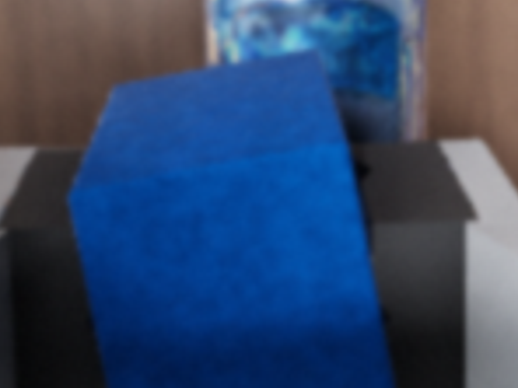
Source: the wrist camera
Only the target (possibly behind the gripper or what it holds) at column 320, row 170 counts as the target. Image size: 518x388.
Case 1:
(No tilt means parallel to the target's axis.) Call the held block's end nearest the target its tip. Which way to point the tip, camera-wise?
Toward the camera.

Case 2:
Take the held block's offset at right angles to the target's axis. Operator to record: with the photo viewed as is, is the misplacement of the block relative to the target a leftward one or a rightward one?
Leftward

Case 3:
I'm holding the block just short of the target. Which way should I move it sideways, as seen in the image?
Right.

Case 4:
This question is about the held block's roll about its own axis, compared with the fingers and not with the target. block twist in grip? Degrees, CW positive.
-10°

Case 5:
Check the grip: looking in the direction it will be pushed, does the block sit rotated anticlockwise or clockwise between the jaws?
It sits rotated anticlockwise between the jaws.

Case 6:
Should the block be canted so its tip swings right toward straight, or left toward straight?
Right

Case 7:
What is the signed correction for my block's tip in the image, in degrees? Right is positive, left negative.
3°

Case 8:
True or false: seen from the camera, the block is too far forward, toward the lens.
True
